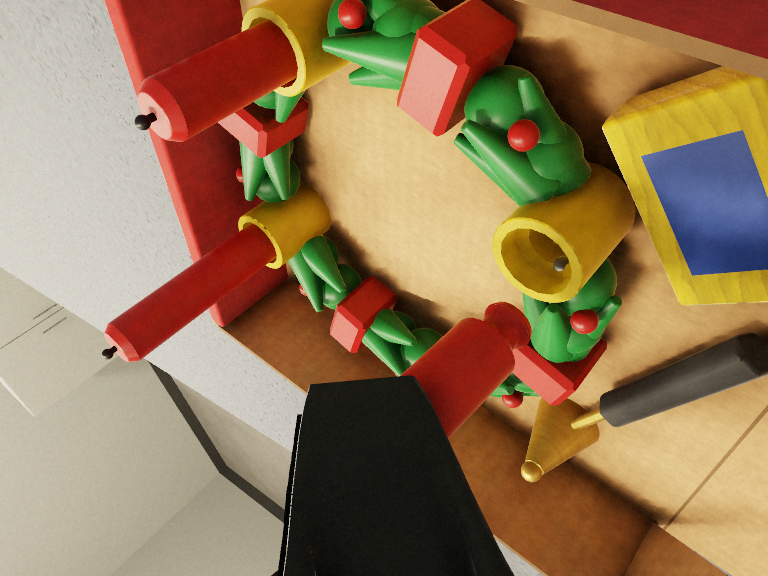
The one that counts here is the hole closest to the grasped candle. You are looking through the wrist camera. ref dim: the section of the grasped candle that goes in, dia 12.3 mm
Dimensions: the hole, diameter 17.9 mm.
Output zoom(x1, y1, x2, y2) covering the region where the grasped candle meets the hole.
zoom(400, 160, 690, 450)
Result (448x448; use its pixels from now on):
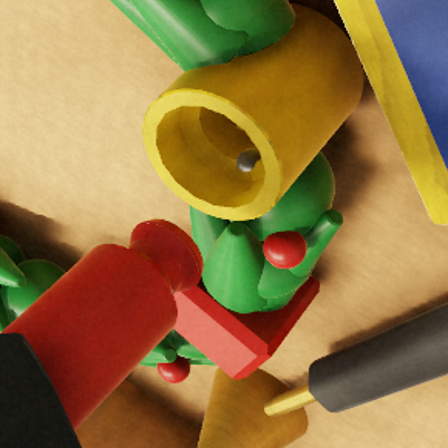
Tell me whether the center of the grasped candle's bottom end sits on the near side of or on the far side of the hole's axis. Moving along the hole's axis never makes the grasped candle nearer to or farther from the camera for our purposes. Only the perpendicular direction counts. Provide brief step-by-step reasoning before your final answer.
Leading end at [172, 248], hole at [208, 157]
Gap along the axis ≈ 13.6 mm
Pushed straight in, it lands at [219, 195]
Its miss has a component of 22.0 px to the far side
Scale that way ≈ 4.36 px/mm
Offset = 22.0 / 4.36 = 5.0 mm
Answer: Far side
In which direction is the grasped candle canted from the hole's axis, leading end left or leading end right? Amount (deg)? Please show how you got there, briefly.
Leading end at [172, 248]
20 mm back along its center line: [87, 331]
If it were straight, that would be at [95, 336]
The difference has a component of 8.5 px left
At about 7.35 px/mm, that's 8.5 / 7.35 = 1.2 mm
Its back end leans asin(1.2 / 20) = 3° that way, so its leading end points right
Answer: 3° right
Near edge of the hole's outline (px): [237, 124]
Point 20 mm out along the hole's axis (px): [135, 236]
